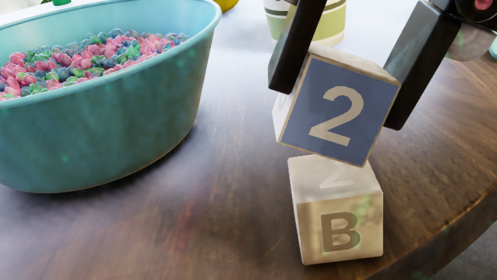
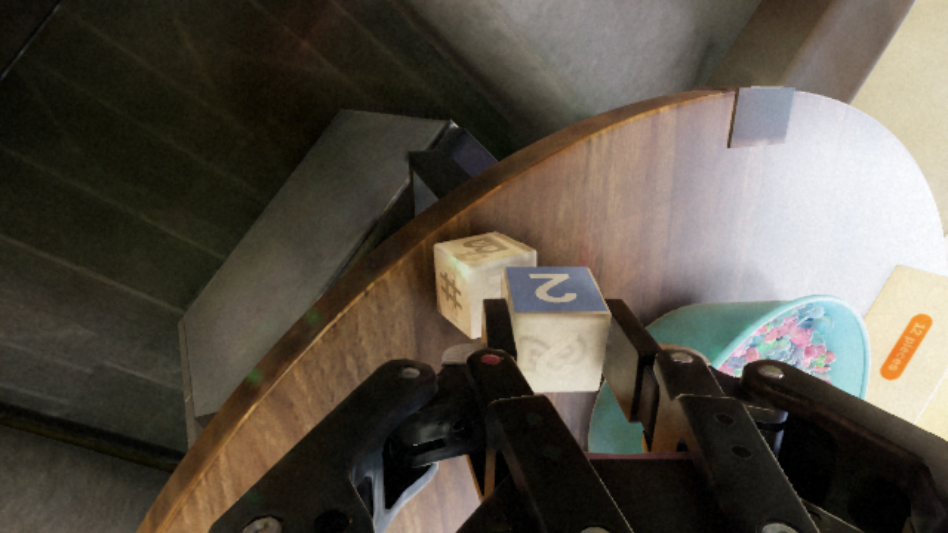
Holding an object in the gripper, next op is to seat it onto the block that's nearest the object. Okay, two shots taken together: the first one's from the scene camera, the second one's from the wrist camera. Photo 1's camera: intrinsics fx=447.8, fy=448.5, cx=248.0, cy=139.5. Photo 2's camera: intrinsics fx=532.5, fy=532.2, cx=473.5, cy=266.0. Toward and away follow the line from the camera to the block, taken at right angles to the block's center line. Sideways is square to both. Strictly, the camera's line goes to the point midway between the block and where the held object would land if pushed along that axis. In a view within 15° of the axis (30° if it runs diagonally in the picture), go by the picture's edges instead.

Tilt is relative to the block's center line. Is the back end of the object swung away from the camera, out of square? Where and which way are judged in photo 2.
No
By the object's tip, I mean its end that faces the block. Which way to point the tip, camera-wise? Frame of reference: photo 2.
Toward the camera.
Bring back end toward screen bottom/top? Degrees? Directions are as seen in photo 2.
Toward screen top, 22°
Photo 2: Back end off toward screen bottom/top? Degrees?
Toward screen bottom, 22°
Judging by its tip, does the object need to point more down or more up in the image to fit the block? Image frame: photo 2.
down
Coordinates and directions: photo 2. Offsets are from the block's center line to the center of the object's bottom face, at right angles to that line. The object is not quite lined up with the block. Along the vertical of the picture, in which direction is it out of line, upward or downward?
Upward
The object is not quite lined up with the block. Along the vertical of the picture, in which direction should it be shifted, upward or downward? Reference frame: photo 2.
Downward
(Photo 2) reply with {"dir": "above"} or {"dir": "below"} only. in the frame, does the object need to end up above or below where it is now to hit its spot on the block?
{"dir": "below"}
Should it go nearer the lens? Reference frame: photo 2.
Yes
